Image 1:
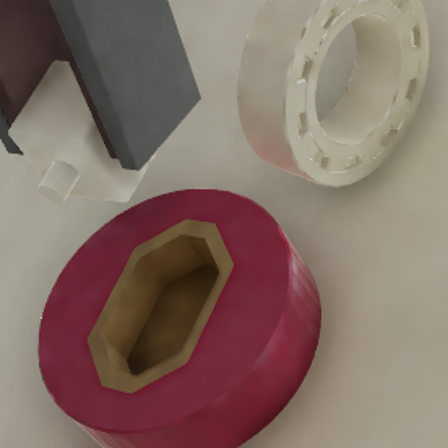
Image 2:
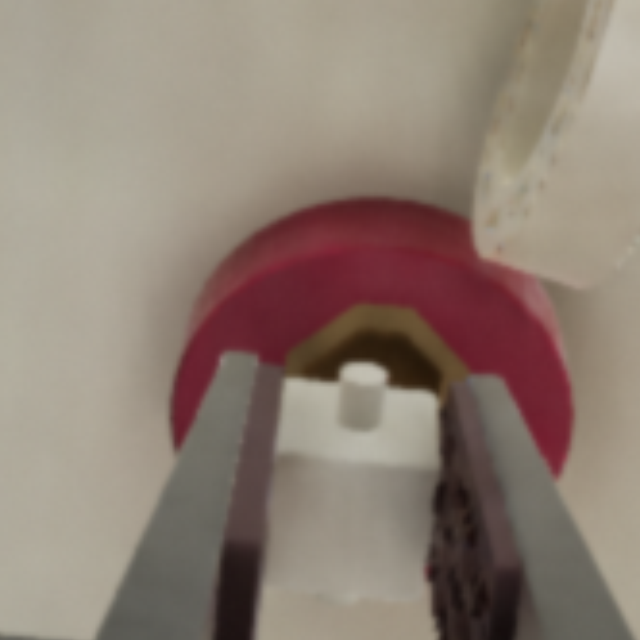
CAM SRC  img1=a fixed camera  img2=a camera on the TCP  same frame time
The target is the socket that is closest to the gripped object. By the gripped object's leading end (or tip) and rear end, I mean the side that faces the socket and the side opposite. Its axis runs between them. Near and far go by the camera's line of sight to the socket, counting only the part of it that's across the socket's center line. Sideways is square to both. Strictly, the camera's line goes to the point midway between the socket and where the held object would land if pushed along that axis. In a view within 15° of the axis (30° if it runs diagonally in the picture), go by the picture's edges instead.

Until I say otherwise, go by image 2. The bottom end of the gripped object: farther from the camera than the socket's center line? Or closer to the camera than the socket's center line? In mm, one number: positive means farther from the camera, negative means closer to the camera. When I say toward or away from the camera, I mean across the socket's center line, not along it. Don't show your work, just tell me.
-13.5
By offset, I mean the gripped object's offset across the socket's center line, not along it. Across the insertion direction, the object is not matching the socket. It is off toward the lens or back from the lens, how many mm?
Toward the lens, 13.5 mm.
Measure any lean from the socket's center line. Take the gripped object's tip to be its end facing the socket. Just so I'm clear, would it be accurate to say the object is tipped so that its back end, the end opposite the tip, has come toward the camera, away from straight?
Yes
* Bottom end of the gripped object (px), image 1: (112, 161)
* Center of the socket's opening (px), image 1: (159, 302)
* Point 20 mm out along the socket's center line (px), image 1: (108, 243)
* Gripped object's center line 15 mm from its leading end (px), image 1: (72, 106)
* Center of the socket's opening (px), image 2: (369, 430)
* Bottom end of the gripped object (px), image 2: (351, 448)
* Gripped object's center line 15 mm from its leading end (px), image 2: (348, 520)
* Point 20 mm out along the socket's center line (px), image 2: (367, 519)
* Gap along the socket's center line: 25.5 mm
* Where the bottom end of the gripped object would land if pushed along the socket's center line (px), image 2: (355, 338)
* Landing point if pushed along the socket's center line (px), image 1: (176, 240)
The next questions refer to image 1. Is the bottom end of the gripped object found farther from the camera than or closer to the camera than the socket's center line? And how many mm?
Farther, 9.6 mm
